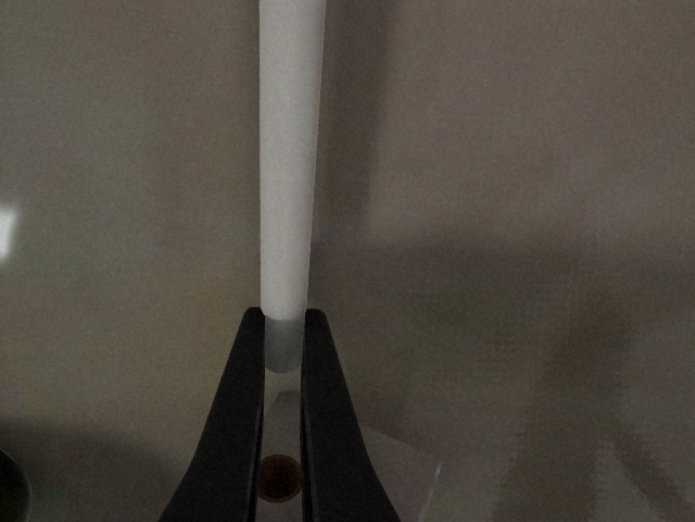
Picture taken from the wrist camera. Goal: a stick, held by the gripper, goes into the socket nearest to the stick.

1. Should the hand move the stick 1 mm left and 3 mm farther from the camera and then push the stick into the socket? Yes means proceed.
No. That move goes the wrong way. Move the stick 1 mm left and 3 mm closer to the camera. Then slide it straight in.
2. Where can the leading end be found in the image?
[282, 358]
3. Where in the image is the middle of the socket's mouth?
[277, 477]
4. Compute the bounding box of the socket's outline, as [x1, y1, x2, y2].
[255, 458, 299, 498]
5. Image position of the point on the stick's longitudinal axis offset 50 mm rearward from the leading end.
[289, 131]
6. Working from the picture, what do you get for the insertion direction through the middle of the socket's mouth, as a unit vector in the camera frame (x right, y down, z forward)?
[-0.07, 0.72, 0.69]
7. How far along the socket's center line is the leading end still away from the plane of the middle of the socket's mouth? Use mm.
38 mm
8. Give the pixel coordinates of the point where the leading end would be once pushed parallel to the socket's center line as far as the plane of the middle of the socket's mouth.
[280, 464]
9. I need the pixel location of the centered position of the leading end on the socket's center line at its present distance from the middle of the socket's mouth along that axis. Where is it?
[278, 372]
